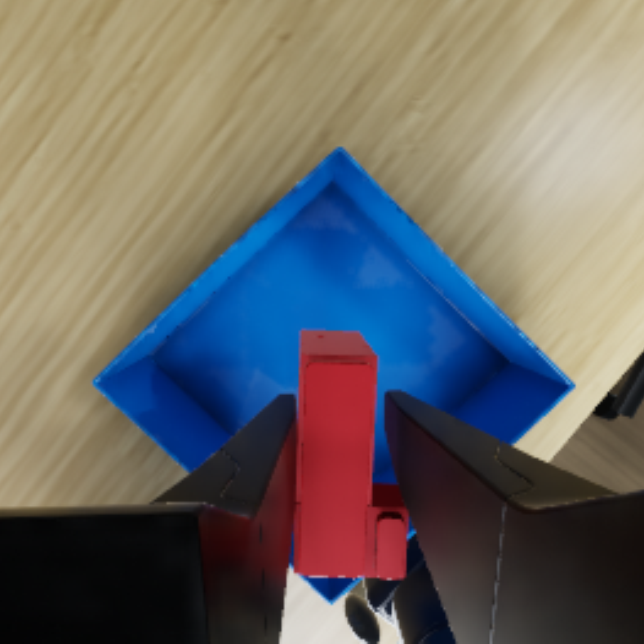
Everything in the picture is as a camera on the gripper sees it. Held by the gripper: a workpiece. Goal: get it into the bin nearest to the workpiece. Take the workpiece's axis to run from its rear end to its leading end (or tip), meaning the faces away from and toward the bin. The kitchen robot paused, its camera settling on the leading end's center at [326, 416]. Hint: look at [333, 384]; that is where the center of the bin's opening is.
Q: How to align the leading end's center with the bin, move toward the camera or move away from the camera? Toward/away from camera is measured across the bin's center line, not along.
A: Toward

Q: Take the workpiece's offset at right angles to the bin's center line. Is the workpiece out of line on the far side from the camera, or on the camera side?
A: On the far side from the camera, 2.2 mm.

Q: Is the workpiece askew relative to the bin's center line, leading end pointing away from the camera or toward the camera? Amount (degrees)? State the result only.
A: Toward, 1 degree

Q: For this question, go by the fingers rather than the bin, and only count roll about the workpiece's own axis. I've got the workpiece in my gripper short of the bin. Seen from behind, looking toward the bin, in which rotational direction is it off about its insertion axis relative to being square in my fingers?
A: Clockwise
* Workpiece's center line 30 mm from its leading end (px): [335, 471]
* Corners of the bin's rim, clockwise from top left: [332, 142], [570, 385], [335, 607], [97, 382]
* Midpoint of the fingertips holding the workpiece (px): [332, 412]
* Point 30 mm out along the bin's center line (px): [344, 418]
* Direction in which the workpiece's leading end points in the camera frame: [0.01, -0.09, 1.00]

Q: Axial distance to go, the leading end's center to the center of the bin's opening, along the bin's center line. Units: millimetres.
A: Can't tell exactly at this size: roughly 18 to 33 mm. A closer look would help.
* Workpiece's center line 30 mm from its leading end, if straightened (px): [336, 469]
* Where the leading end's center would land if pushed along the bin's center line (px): [321, 394]
